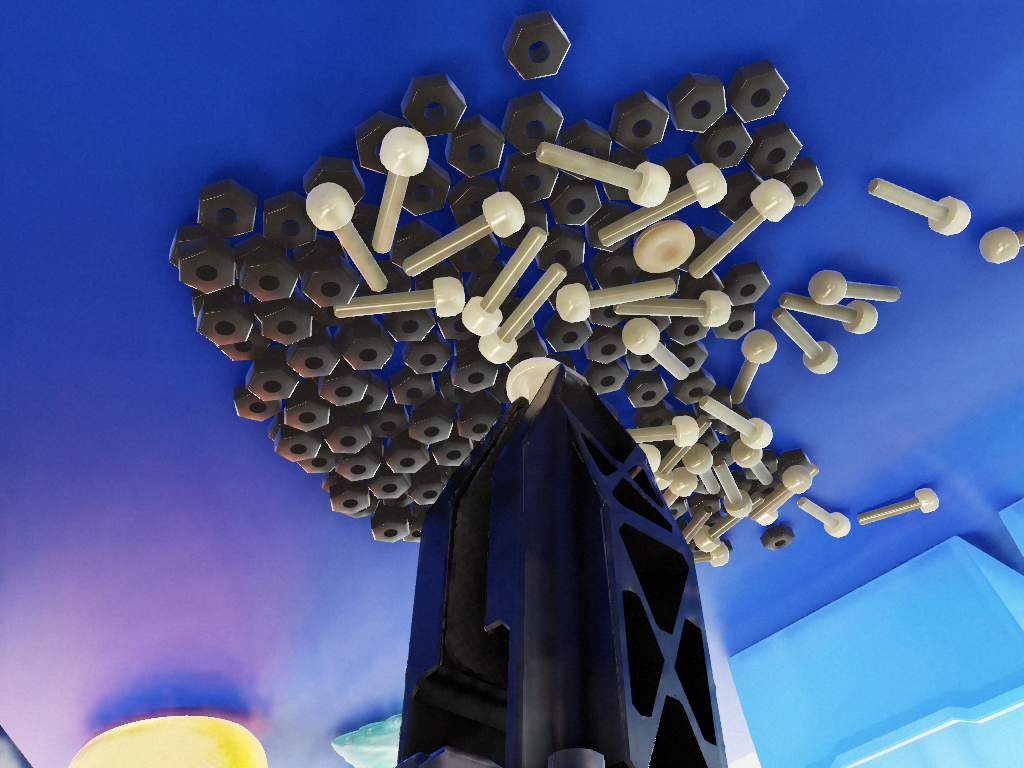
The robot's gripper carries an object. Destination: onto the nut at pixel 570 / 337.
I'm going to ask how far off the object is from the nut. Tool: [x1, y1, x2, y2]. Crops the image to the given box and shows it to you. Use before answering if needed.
[430, 220, 640, 430]
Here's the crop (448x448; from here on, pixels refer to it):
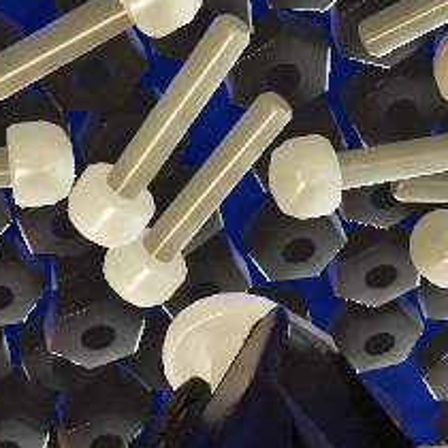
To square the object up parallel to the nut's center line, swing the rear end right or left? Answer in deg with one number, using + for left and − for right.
-10
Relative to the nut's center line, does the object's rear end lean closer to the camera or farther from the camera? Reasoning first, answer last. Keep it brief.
Leading end at [235, 349]
10 mm back along its center line: [234, 432]
If it were straight, that would be at [262, 444]
The difference has a component of 16.0 px closer to the camera
At about 7.94 px/mm, that's 16.0 / 7.94 = 2.0 mm
Its rear end leans asin(2.0 / 10) = 12° that way, so its leading end points farther from the camera
Answer: closer
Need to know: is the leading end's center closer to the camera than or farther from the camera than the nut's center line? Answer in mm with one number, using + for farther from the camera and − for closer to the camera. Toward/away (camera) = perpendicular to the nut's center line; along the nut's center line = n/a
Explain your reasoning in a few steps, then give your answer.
Leading end at [235, 349], nut at [298, 250]
Gap along the axis ≈ 7.2 mm
Pushed straight on, it lands at [217, 285]
Its miss has a component of 9.1 px farther from the camera
Scale that way ≈ 8.15 px/mm
Offset = 9.1 / 8.15 = 1.1 mm
Answer: 1.1
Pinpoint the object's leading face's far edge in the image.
[250, 402]
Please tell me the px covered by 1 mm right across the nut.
12.2
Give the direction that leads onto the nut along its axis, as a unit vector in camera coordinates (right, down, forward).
[-0.19, -0.73, 0.65]
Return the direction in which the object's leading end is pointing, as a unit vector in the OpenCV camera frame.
[0.04, -0.64, 0.77]
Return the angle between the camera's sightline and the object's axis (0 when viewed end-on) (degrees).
40
